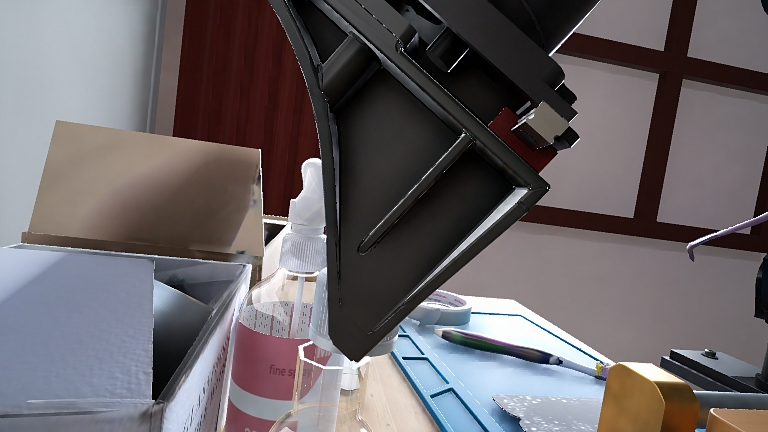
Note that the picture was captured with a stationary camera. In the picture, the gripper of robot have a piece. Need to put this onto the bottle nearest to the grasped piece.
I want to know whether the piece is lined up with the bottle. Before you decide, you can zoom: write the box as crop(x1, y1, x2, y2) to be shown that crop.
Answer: crop(290, 252, 470, 432)
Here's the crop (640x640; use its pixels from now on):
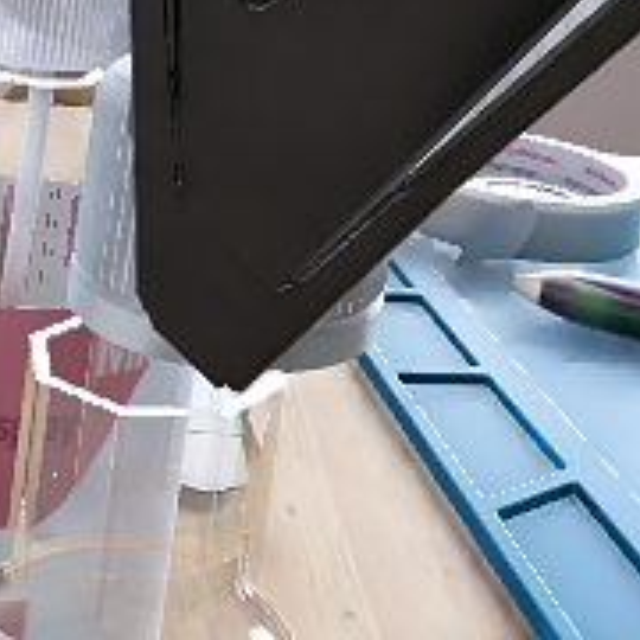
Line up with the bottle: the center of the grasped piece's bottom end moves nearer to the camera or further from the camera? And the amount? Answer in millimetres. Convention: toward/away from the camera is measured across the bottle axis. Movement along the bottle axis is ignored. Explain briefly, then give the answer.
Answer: Leading end at (224, 307), bottle at (155, 358)
Gap along the axis ≈ 6.0 mm
Pushed straight on, it lands at (216, 363)
Its miss has a component of 1.8 px further from the camera
Scale that way ≈ 3.99 px/mm
Offset = 1.8 / 3.99 = 0.5 mm
Answer: nearer, 0.5 mm
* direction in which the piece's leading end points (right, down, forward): [-0.14, 0.99, 0.07]
